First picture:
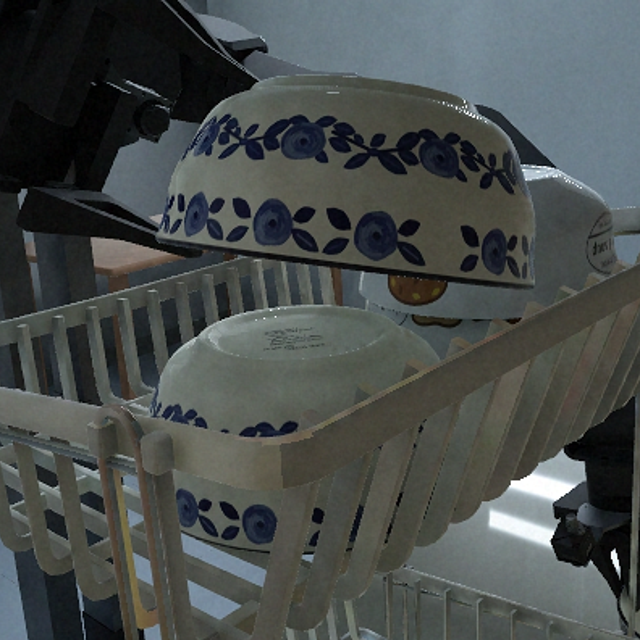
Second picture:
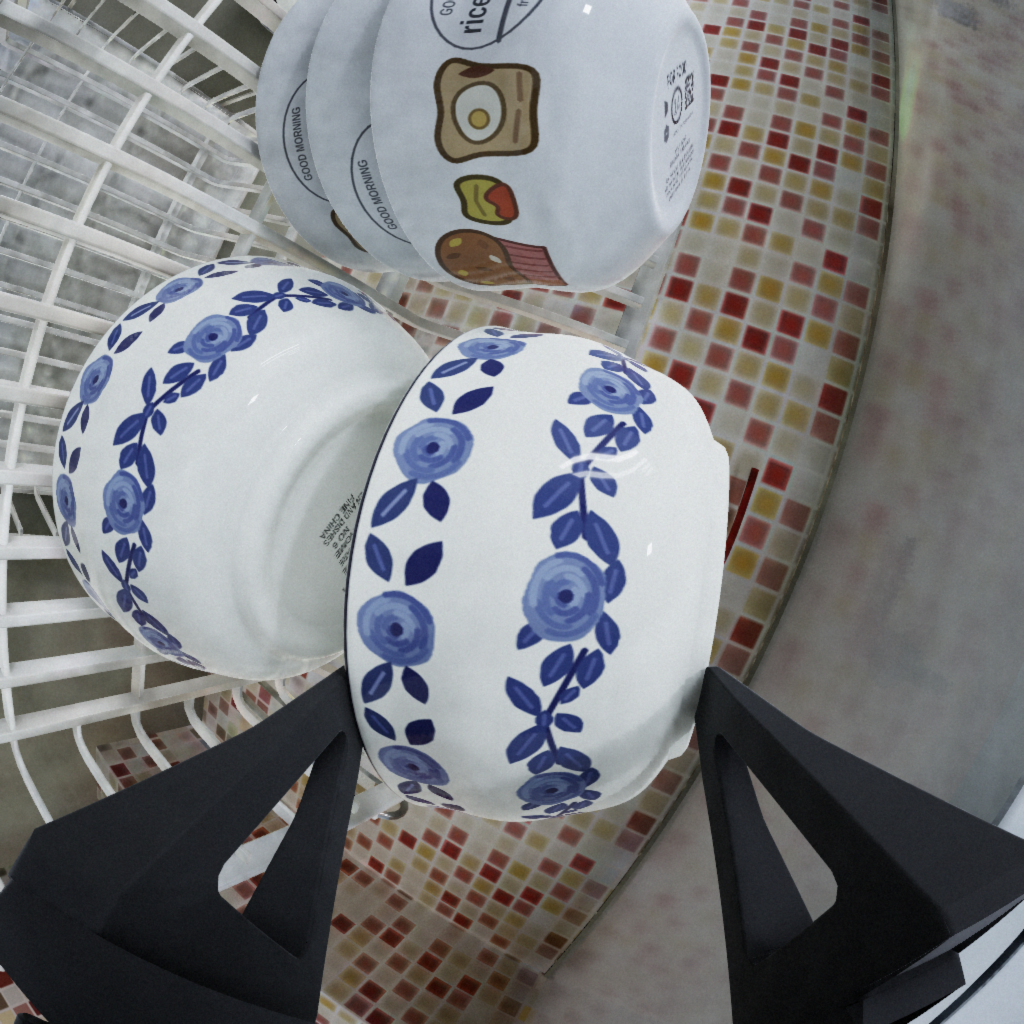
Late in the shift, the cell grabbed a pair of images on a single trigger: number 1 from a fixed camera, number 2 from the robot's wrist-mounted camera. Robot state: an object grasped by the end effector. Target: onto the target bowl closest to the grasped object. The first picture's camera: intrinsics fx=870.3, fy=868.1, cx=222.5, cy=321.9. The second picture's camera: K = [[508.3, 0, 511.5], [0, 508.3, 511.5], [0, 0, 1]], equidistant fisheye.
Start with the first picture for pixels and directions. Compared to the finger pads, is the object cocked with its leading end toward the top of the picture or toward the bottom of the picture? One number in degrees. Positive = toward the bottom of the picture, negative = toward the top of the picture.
70
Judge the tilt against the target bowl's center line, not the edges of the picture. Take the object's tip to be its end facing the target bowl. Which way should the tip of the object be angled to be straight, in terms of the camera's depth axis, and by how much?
Away from the camera, 11°
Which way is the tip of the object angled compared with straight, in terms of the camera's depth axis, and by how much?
Toward the camera, 11°
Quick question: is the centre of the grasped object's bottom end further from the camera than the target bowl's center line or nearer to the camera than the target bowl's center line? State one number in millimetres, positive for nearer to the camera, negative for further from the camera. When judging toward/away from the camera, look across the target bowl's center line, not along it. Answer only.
19.1
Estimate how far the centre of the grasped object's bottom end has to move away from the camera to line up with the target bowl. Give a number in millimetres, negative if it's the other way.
19.1
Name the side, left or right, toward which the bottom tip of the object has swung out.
left
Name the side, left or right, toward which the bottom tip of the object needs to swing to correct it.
right
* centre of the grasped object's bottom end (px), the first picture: (339, 265)
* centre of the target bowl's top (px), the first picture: (296, 330)
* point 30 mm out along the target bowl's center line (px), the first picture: (292, 265)
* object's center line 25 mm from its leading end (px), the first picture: (347, 205)
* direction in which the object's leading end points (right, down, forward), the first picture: [-0.12, 0.99, 0.10]
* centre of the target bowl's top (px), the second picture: (368, 531)
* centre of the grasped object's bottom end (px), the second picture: (495, 571)
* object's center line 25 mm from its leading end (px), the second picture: (569, 583)
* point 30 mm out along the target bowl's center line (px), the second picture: (447, 572)
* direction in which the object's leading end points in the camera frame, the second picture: [-0.93, -0.10, 0.36]
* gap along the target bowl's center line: 33.0 mm
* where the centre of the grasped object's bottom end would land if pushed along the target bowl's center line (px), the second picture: (415, 533)
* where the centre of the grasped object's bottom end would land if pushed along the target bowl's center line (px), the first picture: (342, 340)
